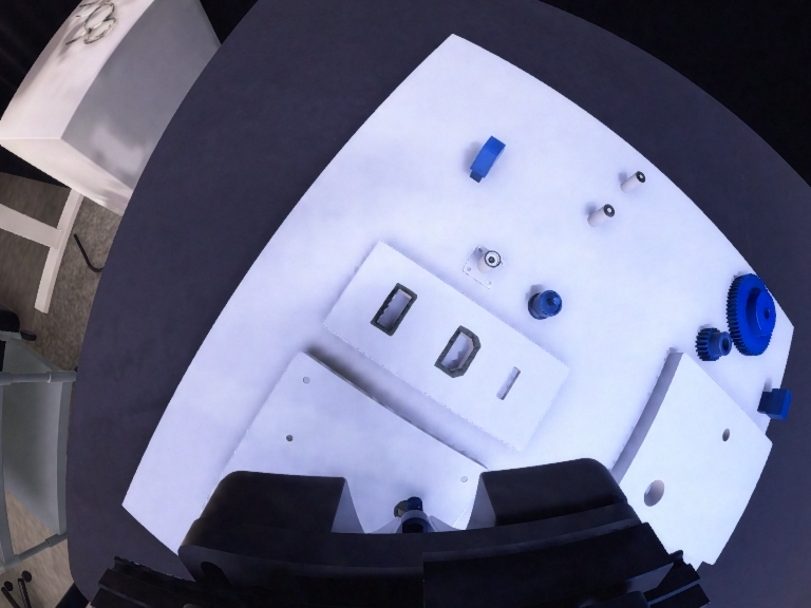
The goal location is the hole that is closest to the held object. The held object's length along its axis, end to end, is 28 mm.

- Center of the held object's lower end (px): (414, 503)
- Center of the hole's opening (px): (407, 512)
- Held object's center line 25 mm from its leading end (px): (415, 526)
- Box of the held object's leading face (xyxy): [405, 495, 422, 510]
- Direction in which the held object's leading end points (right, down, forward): [0.01, 0.11, 0.99]
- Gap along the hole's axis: 0.7 mm
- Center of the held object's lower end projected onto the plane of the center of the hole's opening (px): (414, 502)
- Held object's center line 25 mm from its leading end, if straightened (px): (418, 525)
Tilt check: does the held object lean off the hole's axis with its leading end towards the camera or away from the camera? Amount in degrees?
Towards, 1 deg
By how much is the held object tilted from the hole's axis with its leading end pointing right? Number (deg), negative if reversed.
4
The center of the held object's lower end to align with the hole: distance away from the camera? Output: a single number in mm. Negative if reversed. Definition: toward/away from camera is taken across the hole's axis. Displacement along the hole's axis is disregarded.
4.6
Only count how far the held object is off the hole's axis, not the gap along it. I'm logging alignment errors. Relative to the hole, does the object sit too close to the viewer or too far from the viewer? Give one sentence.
It sits too close to the viewer.
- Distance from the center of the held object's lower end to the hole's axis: 6.2 mm
